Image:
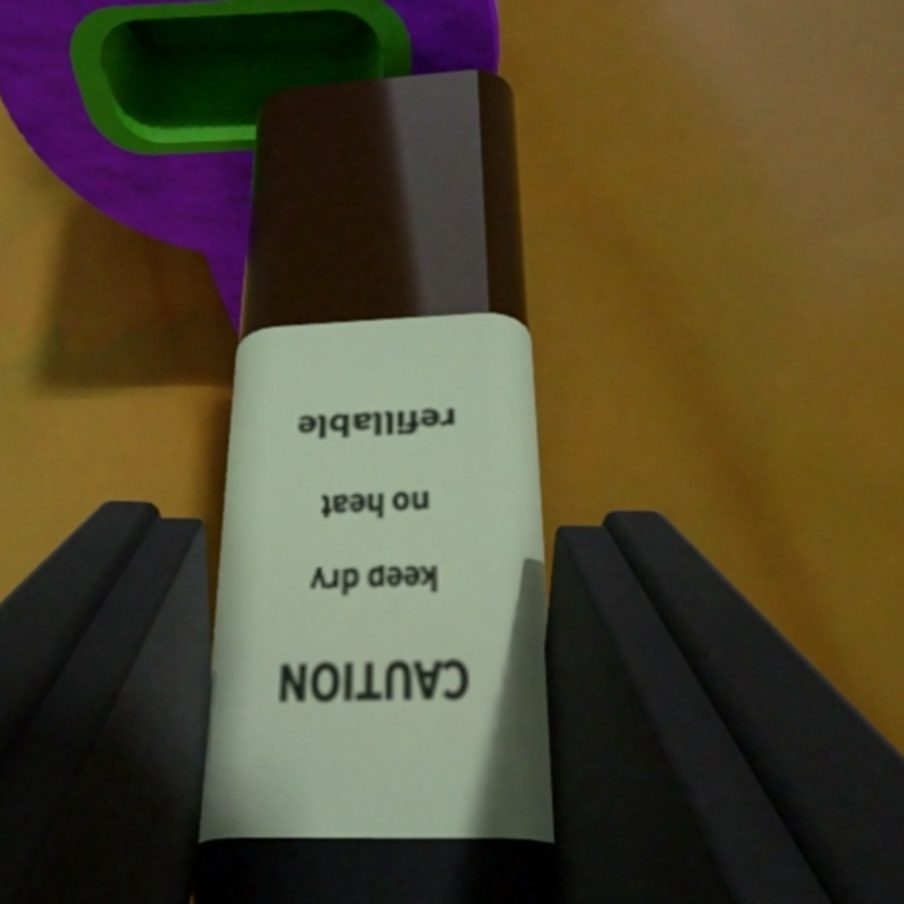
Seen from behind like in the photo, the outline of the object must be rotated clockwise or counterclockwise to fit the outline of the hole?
clockwise
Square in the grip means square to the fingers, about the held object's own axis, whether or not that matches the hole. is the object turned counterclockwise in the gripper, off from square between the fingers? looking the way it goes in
yes
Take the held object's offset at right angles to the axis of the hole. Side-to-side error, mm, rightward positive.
13.6 mm
